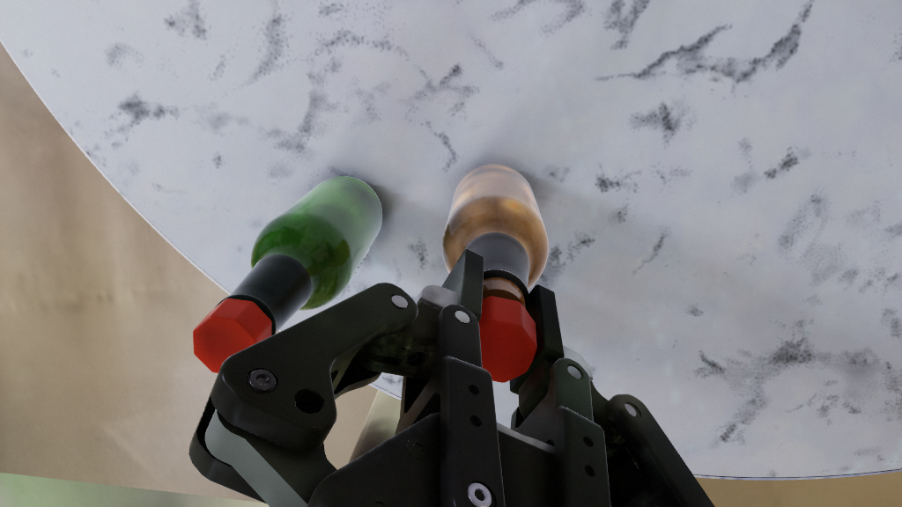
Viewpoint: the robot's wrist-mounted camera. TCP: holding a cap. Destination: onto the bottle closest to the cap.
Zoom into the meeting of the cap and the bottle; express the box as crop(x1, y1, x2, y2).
crop(430, 240, 570, 380)
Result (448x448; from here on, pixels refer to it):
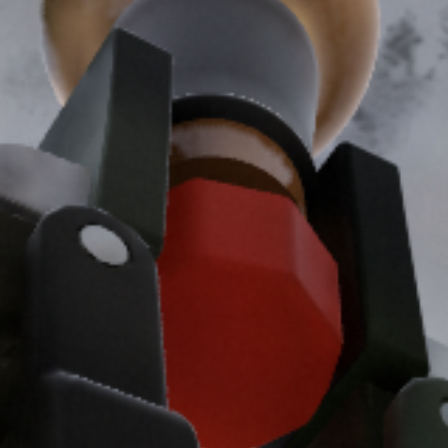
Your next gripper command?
Swing the cap's back end 8° to the near side, pivoting on its leading end. Move the cap 1.8 mm to the near side. Then guide it straight on.
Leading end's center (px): x=214, y=280
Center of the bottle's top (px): x=212, y=246
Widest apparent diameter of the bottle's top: 195 px
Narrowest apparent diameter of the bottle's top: 177 px
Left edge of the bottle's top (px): x=114, y=248
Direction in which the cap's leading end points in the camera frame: [0.05, -0.45, 0.89]
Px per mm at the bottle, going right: 9.7
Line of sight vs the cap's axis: 34°
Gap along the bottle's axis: 4.4 mm
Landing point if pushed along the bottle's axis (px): x=214, y=262
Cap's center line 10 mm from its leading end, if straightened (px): x=216, y=326
